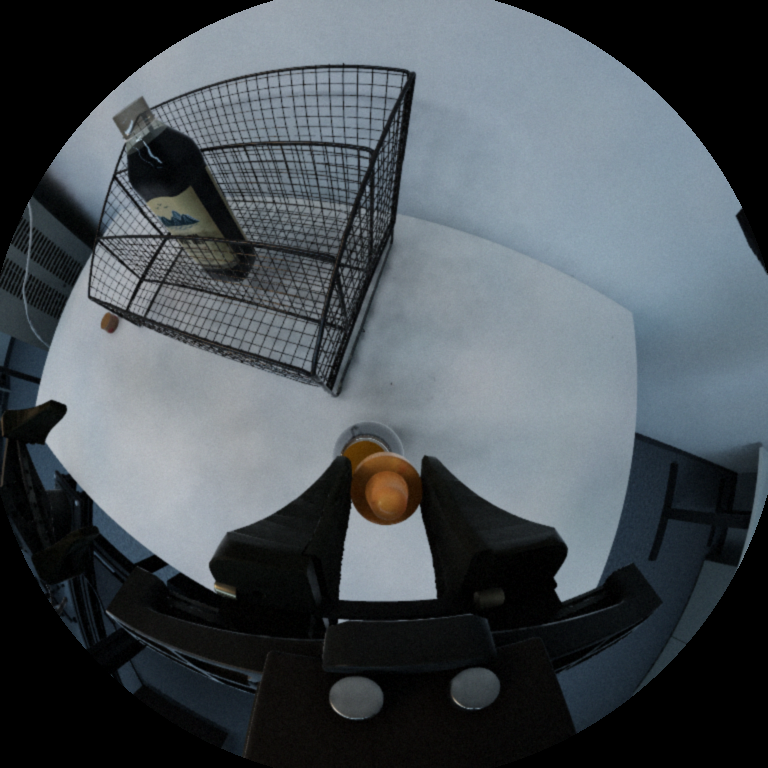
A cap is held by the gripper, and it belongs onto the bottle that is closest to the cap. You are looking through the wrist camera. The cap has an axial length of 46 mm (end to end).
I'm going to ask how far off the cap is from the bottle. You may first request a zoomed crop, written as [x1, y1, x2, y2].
[290, 400, 450, 560]
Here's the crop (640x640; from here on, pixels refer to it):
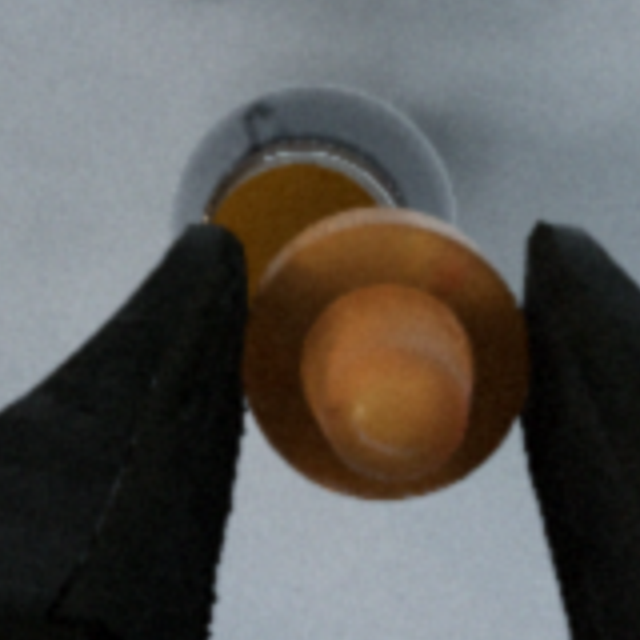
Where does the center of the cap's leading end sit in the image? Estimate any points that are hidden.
(381, 337)
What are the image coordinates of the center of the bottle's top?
(300, 258)
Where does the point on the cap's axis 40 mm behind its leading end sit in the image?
(395, 410)
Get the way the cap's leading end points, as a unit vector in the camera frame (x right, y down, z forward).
[-0.02, 0.21, 0.98]
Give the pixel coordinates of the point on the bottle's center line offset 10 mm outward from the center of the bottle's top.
(297, 265)
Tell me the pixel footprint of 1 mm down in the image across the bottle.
7.4
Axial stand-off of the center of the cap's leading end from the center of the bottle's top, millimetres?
Unclear when looking along the axis: roughly 4 to 20 mm. A side view would settle it.
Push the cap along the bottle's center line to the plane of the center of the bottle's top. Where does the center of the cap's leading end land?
(376, 318)
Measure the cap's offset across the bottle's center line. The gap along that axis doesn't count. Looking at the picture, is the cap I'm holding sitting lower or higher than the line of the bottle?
lower
